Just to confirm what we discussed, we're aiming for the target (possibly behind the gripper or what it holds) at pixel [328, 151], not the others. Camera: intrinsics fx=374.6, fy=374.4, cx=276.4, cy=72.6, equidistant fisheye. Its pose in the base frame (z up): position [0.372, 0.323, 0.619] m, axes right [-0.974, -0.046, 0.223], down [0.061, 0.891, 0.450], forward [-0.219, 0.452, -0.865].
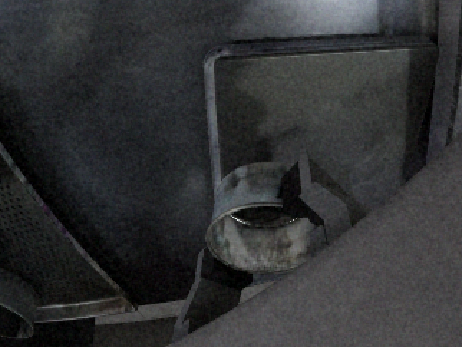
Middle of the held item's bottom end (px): [266, 196]
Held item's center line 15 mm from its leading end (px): [266, 225]
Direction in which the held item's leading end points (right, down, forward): [-0.03, -0.46, 0.89]
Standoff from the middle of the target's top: 23 mm
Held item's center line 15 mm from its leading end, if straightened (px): [274, 224]
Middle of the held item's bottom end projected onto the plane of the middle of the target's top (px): [255, 160]

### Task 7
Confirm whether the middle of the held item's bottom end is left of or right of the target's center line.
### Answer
Left

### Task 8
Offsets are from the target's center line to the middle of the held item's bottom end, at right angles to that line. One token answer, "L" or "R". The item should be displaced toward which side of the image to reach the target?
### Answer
R

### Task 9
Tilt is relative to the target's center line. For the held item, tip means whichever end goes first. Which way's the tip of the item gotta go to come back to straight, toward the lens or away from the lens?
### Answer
Toward

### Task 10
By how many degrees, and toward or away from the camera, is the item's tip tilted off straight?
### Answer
4 degrees, away from the camera.

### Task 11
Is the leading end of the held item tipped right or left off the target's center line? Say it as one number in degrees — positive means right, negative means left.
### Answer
10

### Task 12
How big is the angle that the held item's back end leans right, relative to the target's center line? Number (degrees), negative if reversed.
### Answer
-10

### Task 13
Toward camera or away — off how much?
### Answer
12 mm toward the camera.

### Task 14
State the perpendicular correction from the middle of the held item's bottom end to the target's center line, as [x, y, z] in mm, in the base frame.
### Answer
[-34.1, -0.2, 0.0]

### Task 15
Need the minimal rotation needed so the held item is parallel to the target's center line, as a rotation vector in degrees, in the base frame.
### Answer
[0, -11, 0]

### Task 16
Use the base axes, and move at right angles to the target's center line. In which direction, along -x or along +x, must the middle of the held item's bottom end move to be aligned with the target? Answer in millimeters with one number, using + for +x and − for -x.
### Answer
-34
